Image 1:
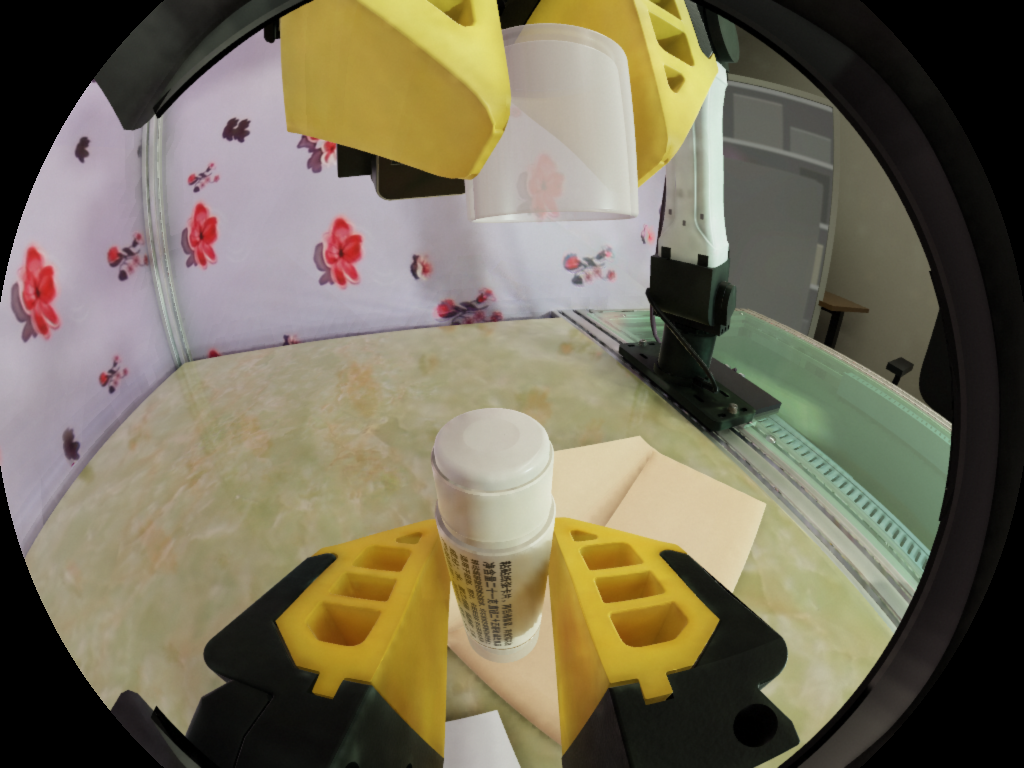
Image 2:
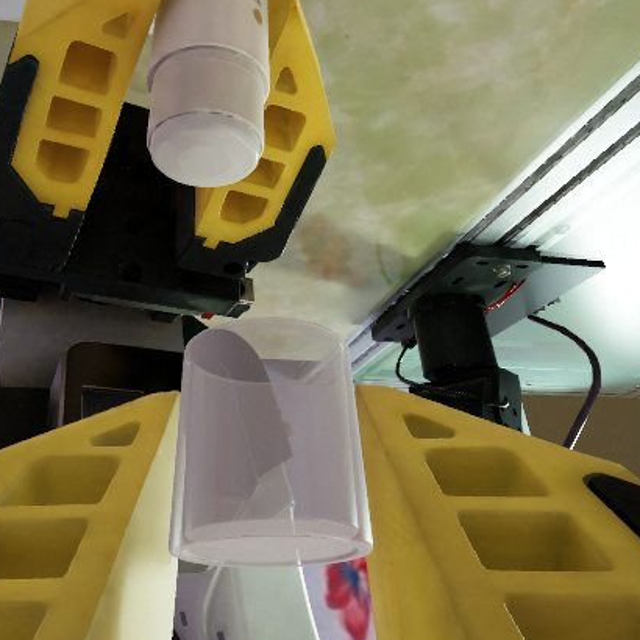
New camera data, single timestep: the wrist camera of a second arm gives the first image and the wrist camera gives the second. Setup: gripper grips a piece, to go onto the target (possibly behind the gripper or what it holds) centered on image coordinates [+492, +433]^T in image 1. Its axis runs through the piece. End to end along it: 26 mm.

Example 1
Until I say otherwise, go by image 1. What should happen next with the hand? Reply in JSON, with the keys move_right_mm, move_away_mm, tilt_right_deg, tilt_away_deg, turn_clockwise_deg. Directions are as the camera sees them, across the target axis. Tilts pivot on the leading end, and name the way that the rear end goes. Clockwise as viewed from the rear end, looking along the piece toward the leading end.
{"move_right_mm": -9.1, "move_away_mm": -4.4, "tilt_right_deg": 4, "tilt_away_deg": -5, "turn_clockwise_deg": 0}

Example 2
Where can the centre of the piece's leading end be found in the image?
(553, 217)

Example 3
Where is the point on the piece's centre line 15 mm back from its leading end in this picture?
(547, 124)

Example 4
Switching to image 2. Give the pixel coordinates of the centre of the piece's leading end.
(266, 353)

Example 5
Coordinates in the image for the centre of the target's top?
(205, 162)

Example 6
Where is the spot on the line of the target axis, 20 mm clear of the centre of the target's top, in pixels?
(203, 259)

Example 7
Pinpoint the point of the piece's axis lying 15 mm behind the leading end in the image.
(268, 458)

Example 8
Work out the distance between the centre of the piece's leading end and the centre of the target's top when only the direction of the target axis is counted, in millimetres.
35.8

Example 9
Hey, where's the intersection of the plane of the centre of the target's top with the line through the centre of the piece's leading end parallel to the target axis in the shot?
(259, 163)

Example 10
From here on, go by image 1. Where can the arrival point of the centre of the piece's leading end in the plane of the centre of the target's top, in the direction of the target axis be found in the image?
(543, 421)

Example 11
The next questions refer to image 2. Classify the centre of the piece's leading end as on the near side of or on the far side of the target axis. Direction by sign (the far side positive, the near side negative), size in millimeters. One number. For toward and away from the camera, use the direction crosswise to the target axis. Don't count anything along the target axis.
0.4

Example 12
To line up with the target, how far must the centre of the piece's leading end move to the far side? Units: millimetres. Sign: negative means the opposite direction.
-0.4

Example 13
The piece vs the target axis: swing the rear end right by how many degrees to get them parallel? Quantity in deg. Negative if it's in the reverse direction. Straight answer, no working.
1
